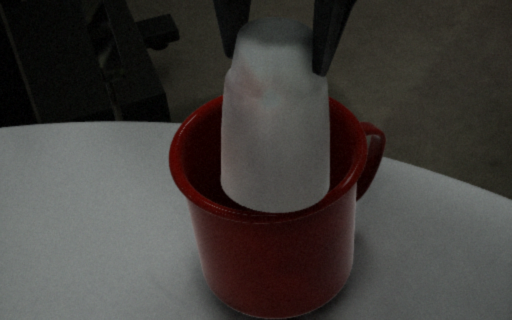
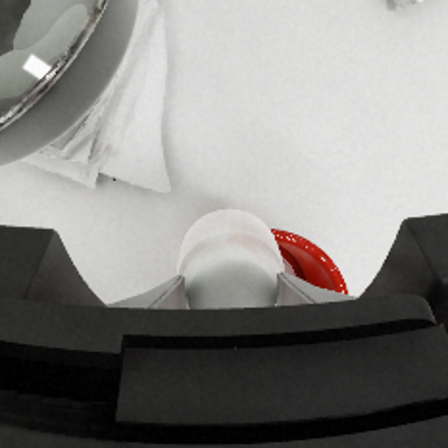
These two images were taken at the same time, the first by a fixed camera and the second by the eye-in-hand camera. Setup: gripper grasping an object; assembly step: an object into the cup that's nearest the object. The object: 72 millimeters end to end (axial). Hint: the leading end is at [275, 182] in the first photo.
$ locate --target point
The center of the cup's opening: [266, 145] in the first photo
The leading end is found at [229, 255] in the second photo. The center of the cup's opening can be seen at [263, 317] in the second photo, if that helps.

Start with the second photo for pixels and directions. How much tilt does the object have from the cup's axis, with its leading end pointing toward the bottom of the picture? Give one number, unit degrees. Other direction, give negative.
-12
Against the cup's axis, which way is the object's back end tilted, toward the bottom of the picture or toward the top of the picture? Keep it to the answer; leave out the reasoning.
Down
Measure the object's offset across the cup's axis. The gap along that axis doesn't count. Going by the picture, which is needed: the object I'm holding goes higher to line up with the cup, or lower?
lower
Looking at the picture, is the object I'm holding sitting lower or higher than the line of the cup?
higher
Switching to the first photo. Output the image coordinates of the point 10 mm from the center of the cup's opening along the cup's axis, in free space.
[264, 129]
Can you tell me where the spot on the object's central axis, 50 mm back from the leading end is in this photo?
[279, 74]
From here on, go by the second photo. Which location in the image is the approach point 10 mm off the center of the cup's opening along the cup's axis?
[266, 321]
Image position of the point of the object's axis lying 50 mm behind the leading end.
[232, 295]
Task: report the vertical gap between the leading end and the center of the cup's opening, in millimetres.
13.3 mm
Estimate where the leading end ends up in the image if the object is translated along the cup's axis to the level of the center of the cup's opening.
[228, 252]
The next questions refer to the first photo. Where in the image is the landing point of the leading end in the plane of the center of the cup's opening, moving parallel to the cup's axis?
[276, 204]
